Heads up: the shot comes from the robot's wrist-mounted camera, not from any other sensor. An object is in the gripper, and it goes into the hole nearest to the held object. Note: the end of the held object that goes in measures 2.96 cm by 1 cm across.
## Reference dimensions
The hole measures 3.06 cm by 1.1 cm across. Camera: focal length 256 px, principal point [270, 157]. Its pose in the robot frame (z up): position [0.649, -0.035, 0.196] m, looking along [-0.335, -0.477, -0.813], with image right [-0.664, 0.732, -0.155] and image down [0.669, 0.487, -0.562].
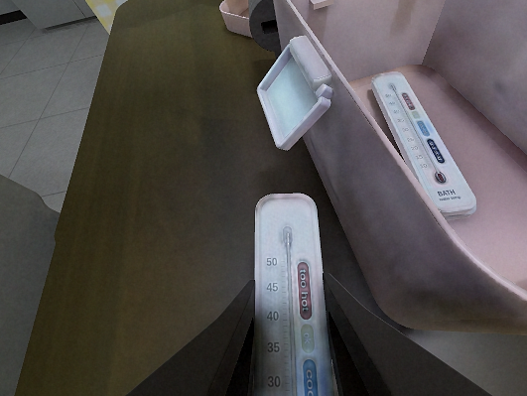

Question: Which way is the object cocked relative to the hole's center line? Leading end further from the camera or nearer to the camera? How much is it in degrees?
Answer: Nearer, 10°
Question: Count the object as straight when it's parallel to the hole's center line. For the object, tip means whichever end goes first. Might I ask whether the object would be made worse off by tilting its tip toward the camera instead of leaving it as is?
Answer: Yes
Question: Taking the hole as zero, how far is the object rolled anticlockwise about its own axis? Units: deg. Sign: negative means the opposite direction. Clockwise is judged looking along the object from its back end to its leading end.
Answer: -6
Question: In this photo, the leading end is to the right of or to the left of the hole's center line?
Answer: Left
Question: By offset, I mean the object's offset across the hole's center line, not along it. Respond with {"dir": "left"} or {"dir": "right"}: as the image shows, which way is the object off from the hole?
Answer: {"dir": "left"}
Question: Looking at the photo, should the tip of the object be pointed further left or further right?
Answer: It should be pointed further left.
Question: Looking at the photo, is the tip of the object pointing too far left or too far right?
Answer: It's pointing too far right.
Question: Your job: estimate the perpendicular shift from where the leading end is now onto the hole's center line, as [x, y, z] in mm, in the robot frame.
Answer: [-8.3, 8.0, -0.6]
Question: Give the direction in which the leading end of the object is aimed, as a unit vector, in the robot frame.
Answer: [-0.73, -0.66, 0.17]
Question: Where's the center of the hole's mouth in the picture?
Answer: [279, 25]
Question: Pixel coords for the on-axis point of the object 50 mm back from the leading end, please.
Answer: [290, 310]
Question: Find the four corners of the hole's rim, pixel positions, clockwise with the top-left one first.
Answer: [260, 22], [295, 15], [297, 27], [263, 34]
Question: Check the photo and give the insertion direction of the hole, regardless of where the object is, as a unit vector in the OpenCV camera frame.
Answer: [-0.07, -0.81, 0.58]
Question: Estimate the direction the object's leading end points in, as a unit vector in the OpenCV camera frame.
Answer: [-0.02, -0.91, 0.42]
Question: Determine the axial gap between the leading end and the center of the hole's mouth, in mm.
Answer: 163.4 mm
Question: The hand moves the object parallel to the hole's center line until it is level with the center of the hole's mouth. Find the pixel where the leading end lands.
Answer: [265, 27]
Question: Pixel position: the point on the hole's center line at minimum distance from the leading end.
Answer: [308, 193]
